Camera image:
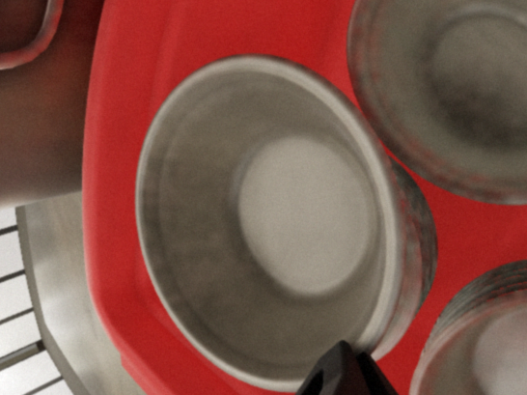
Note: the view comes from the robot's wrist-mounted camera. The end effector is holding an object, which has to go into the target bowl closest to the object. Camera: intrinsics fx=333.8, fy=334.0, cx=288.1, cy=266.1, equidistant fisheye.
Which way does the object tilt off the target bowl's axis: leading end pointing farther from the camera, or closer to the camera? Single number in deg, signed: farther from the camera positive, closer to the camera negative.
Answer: 0.5
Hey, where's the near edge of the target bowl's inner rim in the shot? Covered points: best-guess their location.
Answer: (401, 225)
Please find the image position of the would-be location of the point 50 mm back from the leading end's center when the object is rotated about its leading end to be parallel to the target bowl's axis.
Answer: (233, 235)
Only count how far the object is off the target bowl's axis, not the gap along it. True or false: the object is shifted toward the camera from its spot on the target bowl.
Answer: True
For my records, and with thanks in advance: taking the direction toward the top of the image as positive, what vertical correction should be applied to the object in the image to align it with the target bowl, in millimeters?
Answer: -24.5 mm
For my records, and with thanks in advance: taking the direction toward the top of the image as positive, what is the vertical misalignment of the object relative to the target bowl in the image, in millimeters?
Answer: +24.5 mm
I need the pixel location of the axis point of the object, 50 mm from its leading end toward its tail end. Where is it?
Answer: (233, 234)
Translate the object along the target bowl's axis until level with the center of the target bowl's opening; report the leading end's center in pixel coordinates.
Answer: (301, 214)
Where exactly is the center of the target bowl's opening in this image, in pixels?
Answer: (295, 263)
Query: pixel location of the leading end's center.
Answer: (297, 215)
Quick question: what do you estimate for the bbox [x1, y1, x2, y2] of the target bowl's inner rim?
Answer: [214, 144, 409, 365]
